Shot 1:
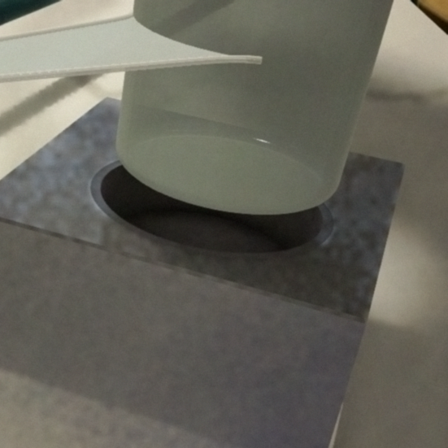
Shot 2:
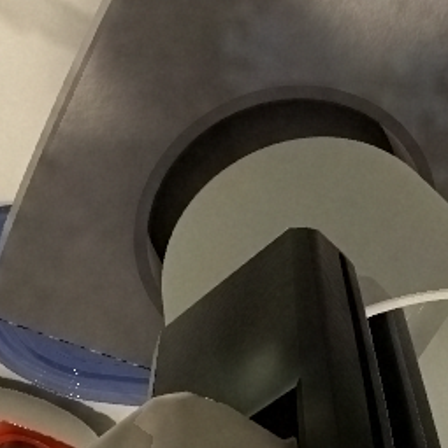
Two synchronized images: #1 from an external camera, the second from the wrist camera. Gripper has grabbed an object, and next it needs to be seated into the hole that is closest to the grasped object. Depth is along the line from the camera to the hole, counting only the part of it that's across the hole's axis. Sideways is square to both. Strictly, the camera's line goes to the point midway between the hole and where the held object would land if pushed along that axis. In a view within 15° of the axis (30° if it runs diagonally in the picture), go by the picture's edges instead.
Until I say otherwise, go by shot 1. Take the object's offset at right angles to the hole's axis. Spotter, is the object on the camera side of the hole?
Yes
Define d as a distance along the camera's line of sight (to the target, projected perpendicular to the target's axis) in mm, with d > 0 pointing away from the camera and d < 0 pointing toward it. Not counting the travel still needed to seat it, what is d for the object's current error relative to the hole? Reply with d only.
-1.7
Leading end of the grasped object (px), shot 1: (223, 171)
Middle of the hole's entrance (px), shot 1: (210, 200)
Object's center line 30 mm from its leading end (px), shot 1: (254, 25)
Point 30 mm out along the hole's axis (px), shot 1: (237, 61)
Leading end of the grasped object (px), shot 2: (306, 269)
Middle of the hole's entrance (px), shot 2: (291, 236)
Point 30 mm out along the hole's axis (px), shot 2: (339, 339)
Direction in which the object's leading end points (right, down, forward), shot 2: [-0.26, -0.46, 0.85]
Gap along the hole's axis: 7.6 mm
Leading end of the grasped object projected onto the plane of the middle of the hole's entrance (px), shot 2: (295, 247)
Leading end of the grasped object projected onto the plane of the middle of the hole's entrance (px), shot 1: (216, 204)
